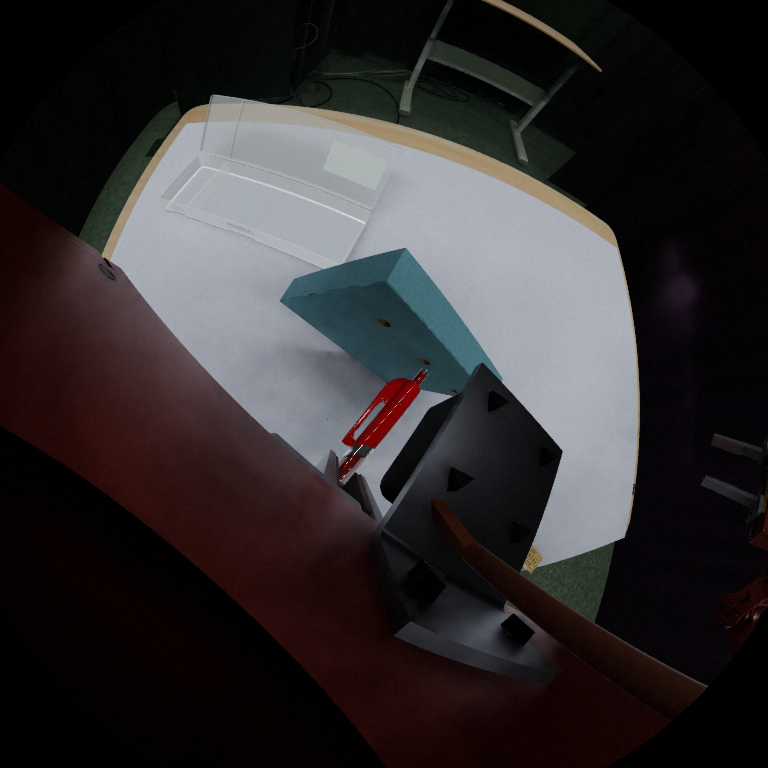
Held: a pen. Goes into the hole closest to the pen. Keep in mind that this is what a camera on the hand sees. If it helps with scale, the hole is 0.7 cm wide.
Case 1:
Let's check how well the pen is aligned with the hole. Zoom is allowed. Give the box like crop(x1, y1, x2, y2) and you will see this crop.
crop(370, 320, 470, 420)
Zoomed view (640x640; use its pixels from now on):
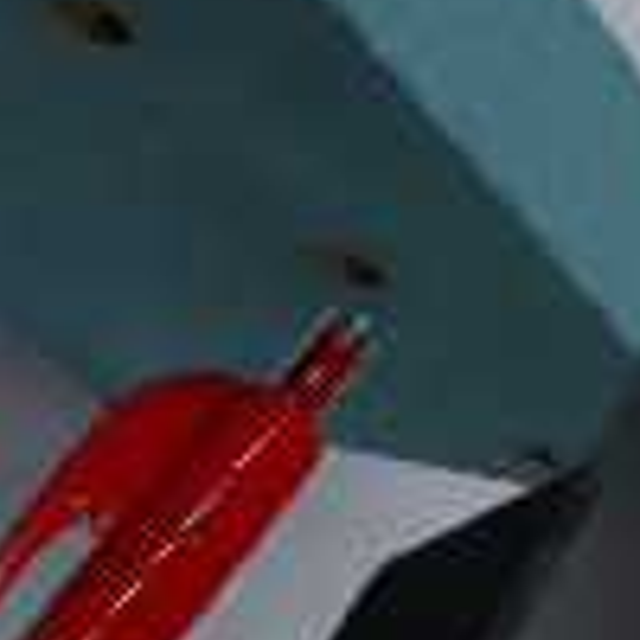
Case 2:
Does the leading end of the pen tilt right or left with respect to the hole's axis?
right
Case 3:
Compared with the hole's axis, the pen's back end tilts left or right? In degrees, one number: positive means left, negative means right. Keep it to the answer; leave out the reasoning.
+13.4
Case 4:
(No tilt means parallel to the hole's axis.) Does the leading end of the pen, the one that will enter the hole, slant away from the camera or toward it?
away
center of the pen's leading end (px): (359, 320)
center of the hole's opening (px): (347, 267)
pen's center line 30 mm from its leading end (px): (155, 573)
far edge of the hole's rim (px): (342, 279)
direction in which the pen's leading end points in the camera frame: [0.62, -0.73, 0.30]
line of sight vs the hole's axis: 70.3°
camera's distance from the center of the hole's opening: 17.8 cm
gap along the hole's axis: 5 mm
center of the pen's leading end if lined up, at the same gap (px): (328, 311)
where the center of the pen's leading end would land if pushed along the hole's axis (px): (378, 276)
